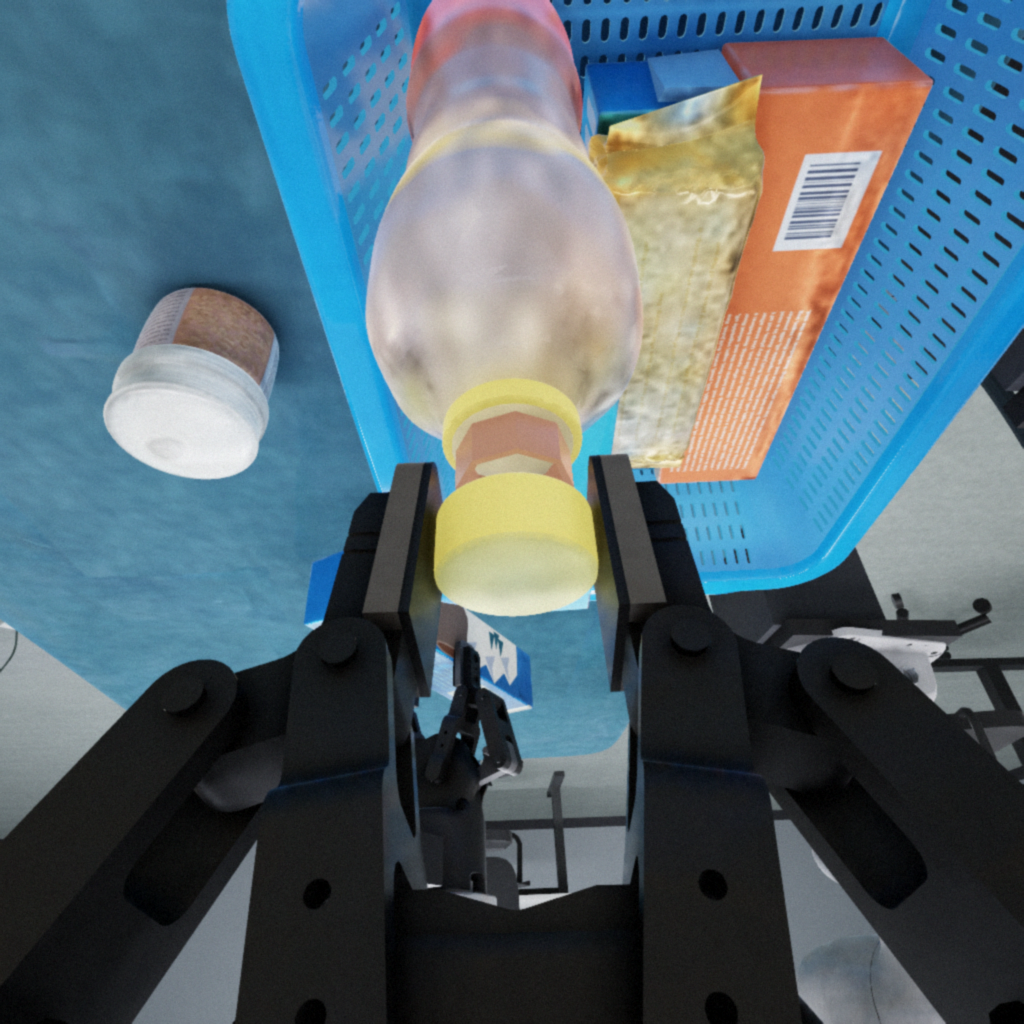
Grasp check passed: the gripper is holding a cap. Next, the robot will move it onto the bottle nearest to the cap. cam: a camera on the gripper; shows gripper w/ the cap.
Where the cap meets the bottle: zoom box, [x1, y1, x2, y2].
[380, 380, 620, 620]
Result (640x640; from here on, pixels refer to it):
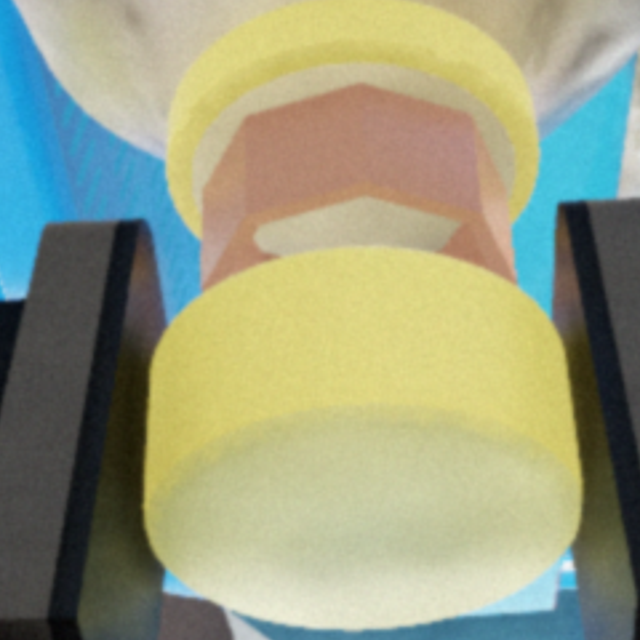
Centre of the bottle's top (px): [359, 288]
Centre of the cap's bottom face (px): [357, 368]
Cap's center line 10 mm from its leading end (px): [363, 489]
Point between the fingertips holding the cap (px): [359, 368]
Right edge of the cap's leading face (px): [563, 358]
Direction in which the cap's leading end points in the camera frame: [-0.04, -0.81, 0.59]
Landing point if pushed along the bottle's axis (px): [352, 259]
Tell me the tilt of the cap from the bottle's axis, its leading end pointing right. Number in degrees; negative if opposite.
0
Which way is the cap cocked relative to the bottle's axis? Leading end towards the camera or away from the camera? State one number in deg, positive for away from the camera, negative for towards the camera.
0
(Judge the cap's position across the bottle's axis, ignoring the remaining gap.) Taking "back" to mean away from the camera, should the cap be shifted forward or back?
back
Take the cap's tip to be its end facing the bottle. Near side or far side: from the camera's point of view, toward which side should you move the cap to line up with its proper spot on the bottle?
Far side
